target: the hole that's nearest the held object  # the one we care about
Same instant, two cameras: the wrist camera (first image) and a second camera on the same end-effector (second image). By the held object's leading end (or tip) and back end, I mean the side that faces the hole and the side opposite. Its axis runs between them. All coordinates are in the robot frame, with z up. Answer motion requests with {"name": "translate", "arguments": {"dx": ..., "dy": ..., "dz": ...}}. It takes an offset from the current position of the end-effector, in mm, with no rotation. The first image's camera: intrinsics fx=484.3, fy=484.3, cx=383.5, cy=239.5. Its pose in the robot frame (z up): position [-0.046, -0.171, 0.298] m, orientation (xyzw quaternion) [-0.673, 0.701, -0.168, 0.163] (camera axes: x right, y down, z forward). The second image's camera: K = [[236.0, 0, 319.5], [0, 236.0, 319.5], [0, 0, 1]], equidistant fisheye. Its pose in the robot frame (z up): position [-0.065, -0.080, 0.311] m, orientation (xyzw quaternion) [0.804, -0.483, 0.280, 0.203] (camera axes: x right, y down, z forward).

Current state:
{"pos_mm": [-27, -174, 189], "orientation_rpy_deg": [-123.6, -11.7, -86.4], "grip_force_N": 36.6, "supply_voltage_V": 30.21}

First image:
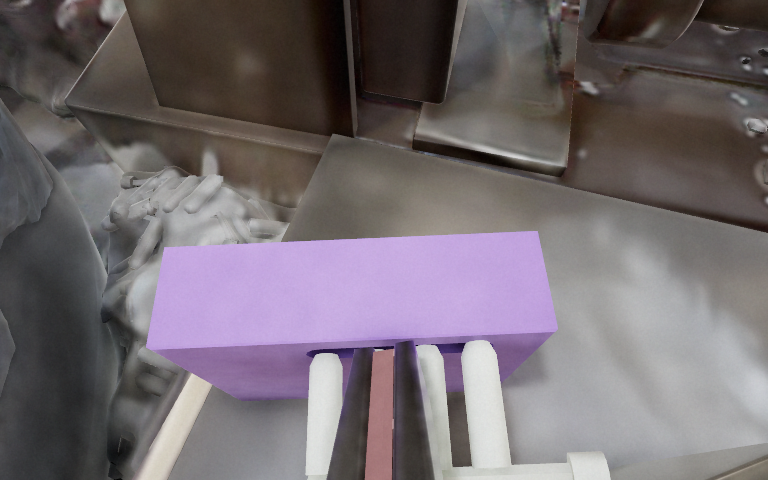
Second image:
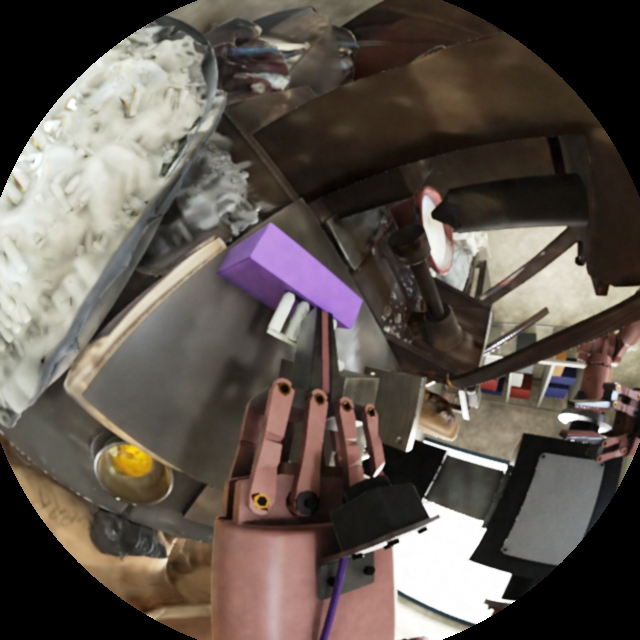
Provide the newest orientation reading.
[-123.6, -11.7, -86.4]
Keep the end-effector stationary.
{"name": "translate", "arguments": {"dx": 0, "dy": 0, "dz": 0}}
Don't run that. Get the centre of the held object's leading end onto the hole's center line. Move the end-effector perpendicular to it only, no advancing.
{"name": "translate", "arguments": {"dx": 0, "dy": 0, "dz": -4}}
